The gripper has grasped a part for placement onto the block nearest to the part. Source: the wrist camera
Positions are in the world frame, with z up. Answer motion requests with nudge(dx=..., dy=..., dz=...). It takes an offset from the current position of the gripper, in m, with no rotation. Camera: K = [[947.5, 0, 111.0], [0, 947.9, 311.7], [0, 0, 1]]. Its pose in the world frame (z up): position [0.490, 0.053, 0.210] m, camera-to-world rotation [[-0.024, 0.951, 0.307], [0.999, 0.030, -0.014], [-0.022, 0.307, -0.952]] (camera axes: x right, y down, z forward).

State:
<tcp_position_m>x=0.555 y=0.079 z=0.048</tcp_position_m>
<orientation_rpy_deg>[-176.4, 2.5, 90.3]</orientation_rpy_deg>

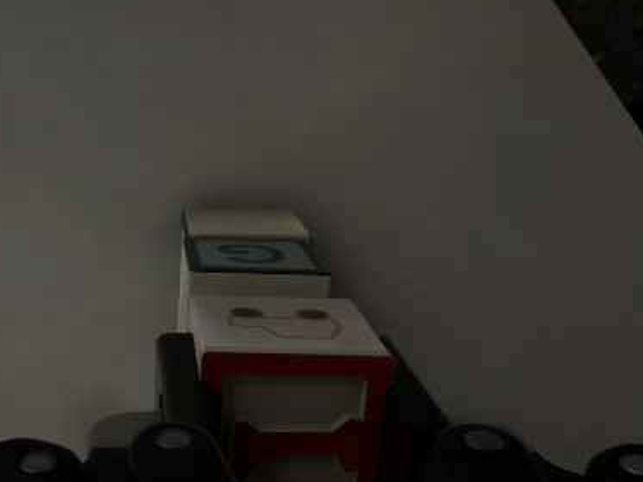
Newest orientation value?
[-176.4, 2.5, 90.3]
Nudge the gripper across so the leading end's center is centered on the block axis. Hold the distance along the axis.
nudge(dx=0.001, dy=0.001, dz=0.000)
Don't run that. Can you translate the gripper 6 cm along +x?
nudge(dx=0.060, dy=0.000, dz=0.000)
